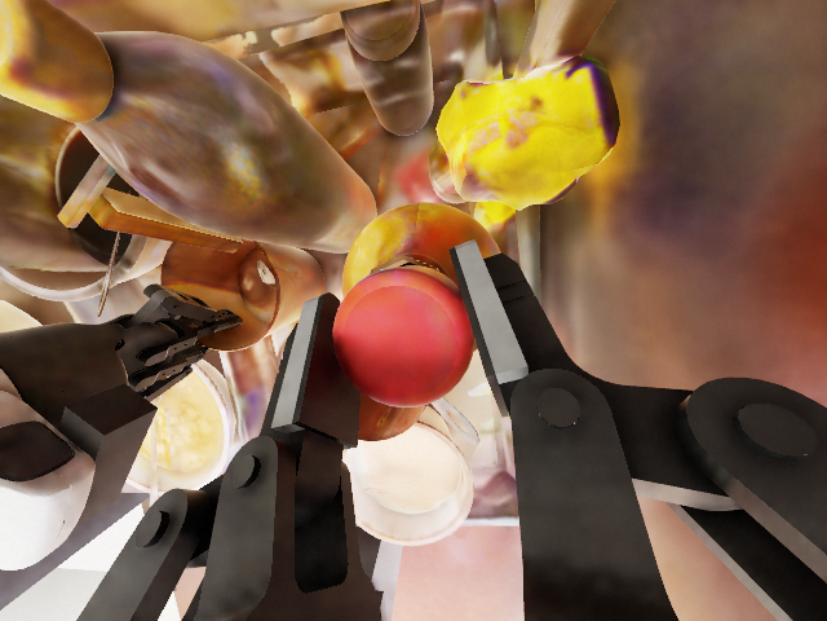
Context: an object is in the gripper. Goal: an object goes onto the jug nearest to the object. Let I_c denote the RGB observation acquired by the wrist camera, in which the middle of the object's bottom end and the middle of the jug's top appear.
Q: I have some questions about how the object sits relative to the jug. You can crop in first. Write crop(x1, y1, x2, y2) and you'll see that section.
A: crop(320, 200, 560, 440)
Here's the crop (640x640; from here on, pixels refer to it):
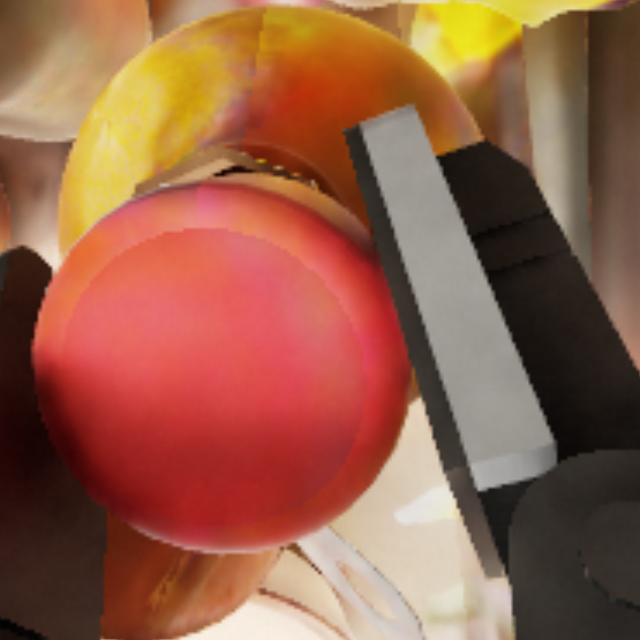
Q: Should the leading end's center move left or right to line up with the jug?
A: Left
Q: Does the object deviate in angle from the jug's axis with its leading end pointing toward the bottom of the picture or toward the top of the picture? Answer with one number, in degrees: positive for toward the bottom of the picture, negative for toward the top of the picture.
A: -2.5
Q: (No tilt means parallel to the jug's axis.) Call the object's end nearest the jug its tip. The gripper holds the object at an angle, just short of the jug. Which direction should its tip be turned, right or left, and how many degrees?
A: Left, 2.1 degrees
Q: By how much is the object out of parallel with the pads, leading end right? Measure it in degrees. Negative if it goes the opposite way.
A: -0.7
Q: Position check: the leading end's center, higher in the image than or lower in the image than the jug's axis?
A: Lower
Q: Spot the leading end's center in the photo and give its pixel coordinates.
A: (249, 325)
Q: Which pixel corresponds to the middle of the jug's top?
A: (224, 270)
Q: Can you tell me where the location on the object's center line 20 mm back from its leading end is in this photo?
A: (215, 376)
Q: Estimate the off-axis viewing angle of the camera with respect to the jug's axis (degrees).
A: 11.2°
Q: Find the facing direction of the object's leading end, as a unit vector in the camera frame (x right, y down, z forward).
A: [0.16, -0.19, 0.97]
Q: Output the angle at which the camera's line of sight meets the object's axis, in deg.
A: 16.4°
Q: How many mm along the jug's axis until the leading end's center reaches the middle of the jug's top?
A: Unclear when looking along the axis: probably 0 to 6 mm. A look from the side would help.
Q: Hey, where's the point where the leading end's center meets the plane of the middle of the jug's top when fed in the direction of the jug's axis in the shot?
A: (253, 319)
